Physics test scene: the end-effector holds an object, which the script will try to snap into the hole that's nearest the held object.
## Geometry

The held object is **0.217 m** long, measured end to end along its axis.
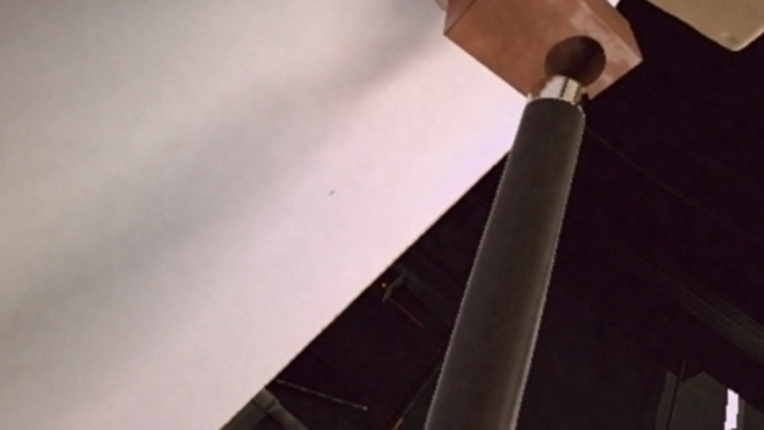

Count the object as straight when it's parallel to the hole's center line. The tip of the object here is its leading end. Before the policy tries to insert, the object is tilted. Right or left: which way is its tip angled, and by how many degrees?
Right, 18.2 degrees

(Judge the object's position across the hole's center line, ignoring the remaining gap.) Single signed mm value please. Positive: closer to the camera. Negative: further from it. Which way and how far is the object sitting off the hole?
3

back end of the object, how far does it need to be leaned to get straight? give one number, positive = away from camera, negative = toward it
-9.4°
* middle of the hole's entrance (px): [574, 64]
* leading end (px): [560, 93]
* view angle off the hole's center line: 35.2°
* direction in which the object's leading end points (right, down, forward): [0.26, -0.87, 0.42]
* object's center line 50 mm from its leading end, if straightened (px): [581, 228]
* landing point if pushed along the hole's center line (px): [555, 62]
